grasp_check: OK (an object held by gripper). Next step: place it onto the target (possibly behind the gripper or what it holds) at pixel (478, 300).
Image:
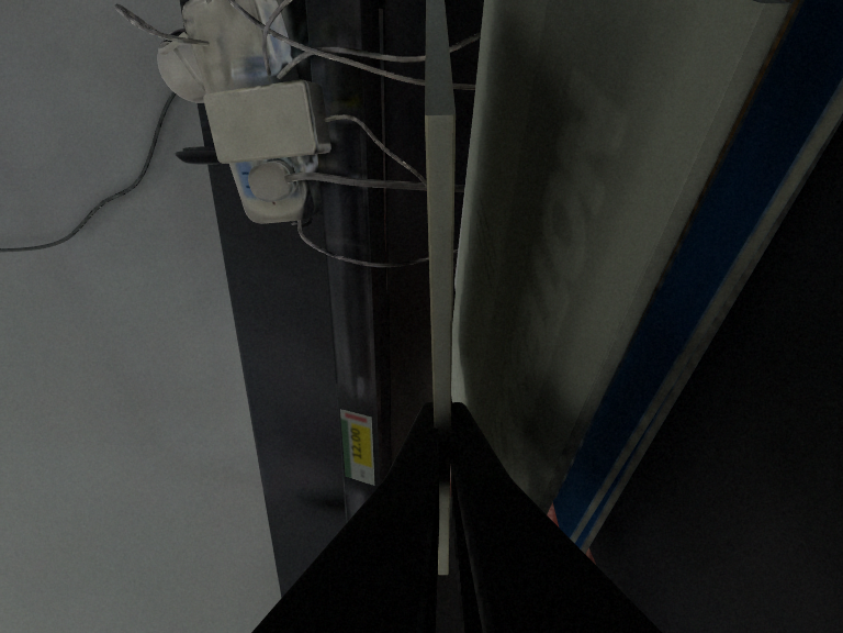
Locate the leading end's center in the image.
(445,302)
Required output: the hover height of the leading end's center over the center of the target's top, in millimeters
14 mm
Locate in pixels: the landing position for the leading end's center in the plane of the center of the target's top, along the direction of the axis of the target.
(491,302)
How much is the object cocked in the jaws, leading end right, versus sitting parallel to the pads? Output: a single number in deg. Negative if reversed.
90
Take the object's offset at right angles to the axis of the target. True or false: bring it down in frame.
False
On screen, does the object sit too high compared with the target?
No
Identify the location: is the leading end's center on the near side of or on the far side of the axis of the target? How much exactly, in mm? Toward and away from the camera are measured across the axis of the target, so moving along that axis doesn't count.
Can't tell exactly from this view: somewhere between 31 mm to the near side and 20 mm to the near side. I'd look again from closer, or from another side.
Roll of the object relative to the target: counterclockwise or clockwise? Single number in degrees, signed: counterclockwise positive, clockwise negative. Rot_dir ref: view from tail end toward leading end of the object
-1
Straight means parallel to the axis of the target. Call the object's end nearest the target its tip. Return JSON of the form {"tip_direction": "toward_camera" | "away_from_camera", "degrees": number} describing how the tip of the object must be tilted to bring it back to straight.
{"tip_direction": "away_from_camera", "degrees": 4}
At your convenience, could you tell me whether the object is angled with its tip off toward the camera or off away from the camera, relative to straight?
Toward
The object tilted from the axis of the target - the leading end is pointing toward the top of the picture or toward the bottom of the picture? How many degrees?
Up, 1 degree
